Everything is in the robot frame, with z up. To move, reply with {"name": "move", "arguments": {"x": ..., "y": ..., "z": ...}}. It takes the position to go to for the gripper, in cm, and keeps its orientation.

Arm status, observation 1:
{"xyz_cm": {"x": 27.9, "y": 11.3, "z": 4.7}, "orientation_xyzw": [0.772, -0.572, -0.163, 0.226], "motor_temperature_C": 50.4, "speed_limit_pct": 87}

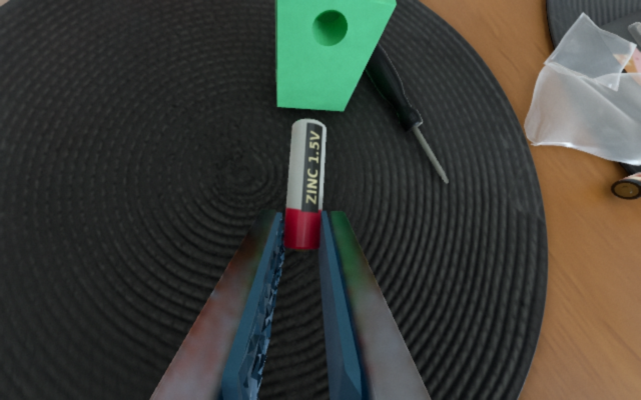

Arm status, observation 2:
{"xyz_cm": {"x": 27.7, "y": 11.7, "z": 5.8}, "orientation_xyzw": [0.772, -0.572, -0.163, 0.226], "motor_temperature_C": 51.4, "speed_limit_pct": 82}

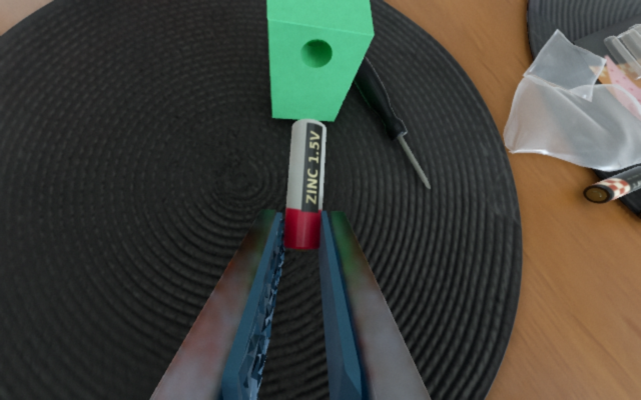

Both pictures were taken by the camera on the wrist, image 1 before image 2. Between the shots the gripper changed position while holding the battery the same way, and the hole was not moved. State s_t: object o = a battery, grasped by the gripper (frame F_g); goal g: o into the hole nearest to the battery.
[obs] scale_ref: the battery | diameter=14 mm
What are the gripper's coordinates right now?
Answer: {"x": 27.7, "y": 11.7, "z": 5.8}

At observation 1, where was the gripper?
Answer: {"x": 27.9, "y": 11.3, "z": 4.7}
